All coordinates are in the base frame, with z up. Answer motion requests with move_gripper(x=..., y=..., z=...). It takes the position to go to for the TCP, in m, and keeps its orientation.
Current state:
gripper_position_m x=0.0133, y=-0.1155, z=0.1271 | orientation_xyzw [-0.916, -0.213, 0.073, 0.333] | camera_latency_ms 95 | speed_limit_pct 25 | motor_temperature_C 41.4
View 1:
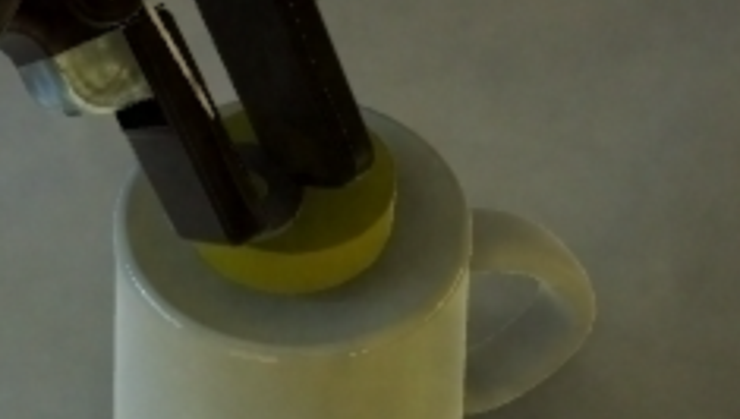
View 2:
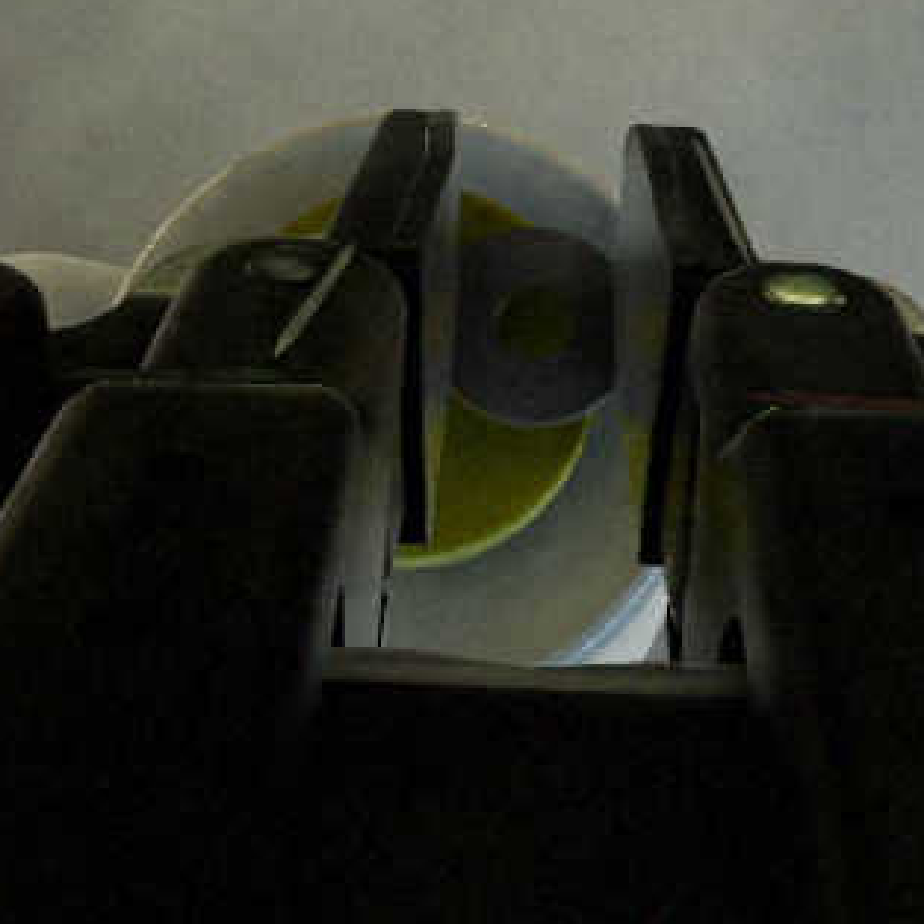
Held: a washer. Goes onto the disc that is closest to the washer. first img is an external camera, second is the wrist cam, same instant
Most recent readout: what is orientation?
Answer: [-0.916, -0.213, 0.073, 0.333]
